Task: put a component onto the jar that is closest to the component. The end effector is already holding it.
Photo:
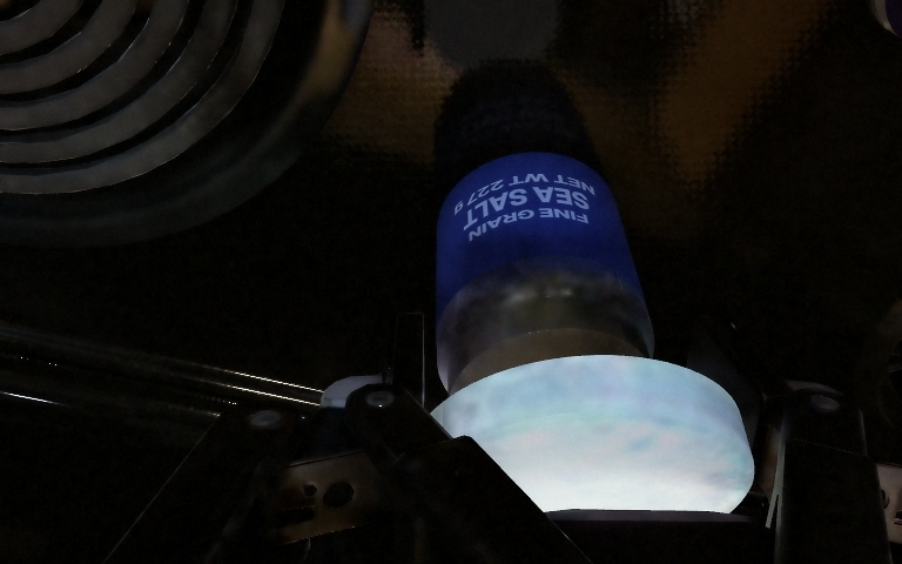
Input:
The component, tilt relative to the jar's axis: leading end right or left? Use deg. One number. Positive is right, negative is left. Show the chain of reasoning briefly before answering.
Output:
Leading end at (573, 447)
10 mm back along its center line: (580, 493)
If it were straight, that would be at (581, 490)
The difference has a component of 1.7 px left
At about 5.17 px/mm, that's 1.7 / 5.17 = 0.3 mm
Its tail end leans asin(0.3 / 10) = 2° that way, so its leading end points right
Answer: 2
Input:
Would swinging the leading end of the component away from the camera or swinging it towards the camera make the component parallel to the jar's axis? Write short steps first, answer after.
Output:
If it were straight, the component would be seen about 56° from end-on
It's seen about 62° from end-on
Its tail end leans 62 - 56 = 6° away from the camera, so its leading end points towards the camera
Answer: away
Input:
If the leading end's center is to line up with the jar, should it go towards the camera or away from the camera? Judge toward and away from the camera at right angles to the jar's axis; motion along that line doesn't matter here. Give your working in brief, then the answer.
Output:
Leading end at (573, 447), jar at (552, 402)
Gap along the axis ≈ 39.3 mm
Pushed straight on, it lands at (548, 313)
Its miss has a component of 88.0 px towards the camera
Scale that way ≈ 2.53 px/mm
Offset = 88.0 / 2.53 = 34.8 mm
Answer: away
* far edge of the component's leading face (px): (584, 512)
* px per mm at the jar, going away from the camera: 2.2
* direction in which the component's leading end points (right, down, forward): [-0.02, -0.75, 0.66]
